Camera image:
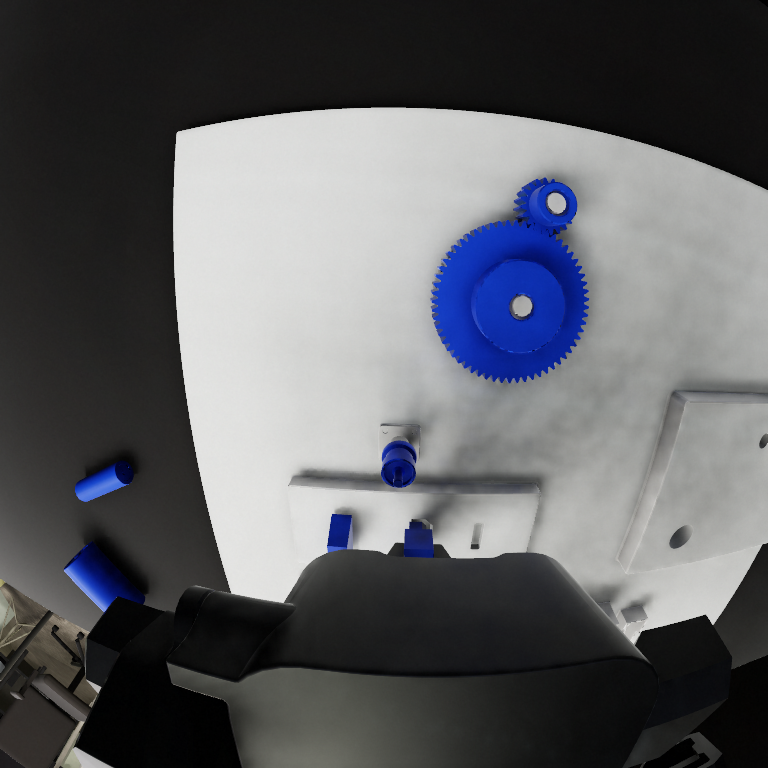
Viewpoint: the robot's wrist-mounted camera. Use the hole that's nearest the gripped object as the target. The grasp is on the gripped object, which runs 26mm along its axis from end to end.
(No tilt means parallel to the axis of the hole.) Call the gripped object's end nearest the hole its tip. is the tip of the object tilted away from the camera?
yes
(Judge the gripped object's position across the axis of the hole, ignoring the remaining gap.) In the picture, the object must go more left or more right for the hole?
More right
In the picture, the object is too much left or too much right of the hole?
Too much left
